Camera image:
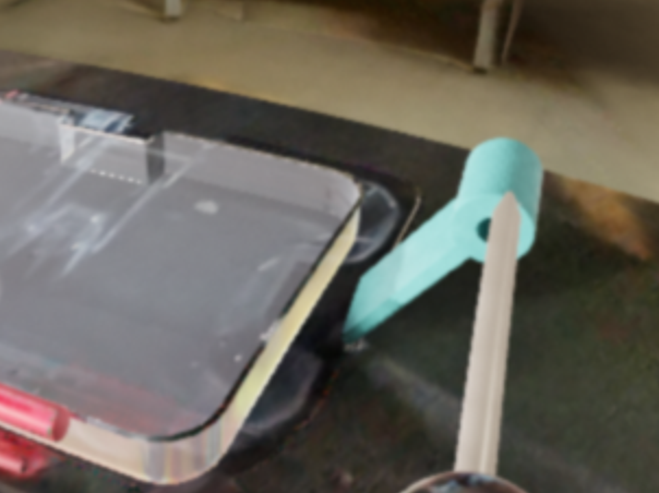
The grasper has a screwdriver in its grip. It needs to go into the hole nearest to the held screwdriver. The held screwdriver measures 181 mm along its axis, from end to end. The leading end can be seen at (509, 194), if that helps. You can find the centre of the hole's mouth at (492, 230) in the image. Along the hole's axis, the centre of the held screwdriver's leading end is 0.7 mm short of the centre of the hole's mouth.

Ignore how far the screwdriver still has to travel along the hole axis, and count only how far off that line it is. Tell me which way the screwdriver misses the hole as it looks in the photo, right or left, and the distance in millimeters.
Right, 2.1 millimeters

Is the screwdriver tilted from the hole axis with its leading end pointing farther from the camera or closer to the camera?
farther

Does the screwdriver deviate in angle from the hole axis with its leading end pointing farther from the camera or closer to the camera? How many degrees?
2 degrees farther

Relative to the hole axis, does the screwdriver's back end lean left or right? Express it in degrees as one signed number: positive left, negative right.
-1

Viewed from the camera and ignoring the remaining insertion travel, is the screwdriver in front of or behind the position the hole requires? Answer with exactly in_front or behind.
in_front

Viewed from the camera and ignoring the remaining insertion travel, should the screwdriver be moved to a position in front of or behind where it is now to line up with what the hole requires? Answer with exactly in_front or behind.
behind

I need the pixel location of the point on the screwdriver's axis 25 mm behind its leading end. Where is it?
(498, 270)

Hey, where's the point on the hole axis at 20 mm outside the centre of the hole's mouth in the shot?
(480, 293)

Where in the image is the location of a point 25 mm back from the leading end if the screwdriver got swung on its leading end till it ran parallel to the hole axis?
(495, 273)

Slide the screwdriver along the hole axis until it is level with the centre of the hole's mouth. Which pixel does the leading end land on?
(510, 192)
